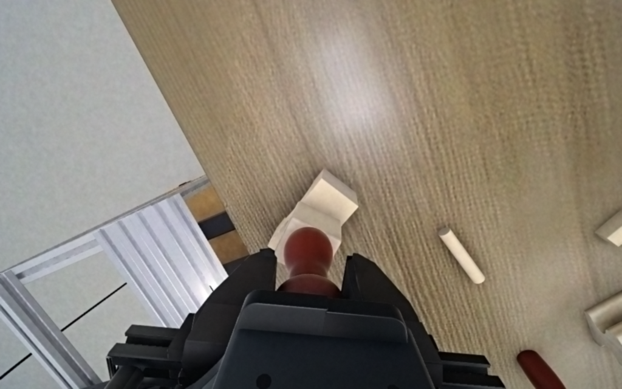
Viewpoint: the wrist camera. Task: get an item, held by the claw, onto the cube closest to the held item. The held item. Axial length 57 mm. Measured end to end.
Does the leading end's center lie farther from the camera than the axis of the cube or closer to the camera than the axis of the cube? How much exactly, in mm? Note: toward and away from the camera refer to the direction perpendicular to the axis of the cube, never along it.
4.5 mm closer

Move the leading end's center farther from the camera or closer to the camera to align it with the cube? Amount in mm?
4.5 mm farther

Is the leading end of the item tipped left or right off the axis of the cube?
left

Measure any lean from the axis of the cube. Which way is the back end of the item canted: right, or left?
It's canted right.
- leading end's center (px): (308, 246)
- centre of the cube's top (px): (306, 251)
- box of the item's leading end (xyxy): [285, 226, 330, 266]
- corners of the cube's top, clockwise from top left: (291, 217), (343, 242), (319, 282), (270, 259)
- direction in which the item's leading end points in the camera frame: [-0.01, -0.31, 0.95]
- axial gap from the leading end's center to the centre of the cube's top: 3.1 mm
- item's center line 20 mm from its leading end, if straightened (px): (303, 268)
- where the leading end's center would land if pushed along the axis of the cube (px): (308, 244)
